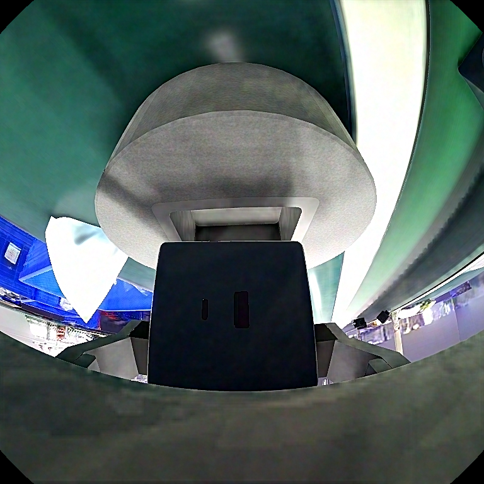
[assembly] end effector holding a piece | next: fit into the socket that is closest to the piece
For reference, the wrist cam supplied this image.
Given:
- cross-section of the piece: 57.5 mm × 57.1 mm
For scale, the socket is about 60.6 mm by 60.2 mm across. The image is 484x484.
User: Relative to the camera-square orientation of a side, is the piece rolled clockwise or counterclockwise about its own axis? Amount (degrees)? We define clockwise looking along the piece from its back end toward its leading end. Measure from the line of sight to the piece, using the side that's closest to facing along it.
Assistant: 1° counterclockwise

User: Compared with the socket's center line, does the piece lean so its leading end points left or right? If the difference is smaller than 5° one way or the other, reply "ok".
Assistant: ok

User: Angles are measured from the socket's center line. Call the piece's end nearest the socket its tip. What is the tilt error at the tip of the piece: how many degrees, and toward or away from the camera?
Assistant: 2° away from the camera

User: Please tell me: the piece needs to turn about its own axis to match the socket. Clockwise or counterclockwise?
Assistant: counterclockwise

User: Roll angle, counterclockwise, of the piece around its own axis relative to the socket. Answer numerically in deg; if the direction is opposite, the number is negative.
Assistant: -2

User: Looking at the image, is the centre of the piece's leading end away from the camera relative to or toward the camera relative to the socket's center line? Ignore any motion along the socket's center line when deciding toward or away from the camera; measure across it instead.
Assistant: toward

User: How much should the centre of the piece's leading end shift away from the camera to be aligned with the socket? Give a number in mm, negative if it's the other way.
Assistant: 4.4

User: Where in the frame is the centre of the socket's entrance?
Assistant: (237, 241)

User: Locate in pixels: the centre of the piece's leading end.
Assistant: (231, 265)

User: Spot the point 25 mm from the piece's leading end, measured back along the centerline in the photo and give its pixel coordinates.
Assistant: (232, 316)

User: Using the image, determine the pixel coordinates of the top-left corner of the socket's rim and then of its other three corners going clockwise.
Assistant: (167, 211), (303, 206), (282, 260), (193, 263)

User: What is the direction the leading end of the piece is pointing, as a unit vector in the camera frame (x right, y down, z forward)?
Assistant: [-0.02, -0.87, 0.49]

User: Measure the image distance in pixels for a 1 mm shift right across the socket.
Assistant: 1.8

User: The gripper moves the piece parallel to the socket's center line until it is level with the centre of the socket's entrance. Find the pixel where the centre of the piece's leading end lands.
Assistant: (231, 237)

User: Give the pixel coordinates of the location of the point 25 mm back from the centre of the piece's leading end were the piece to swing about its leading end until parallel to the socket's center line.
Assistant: (233, 316)

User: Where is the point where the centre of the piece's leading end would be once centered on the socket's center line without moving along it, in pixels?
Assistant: (237, 268)
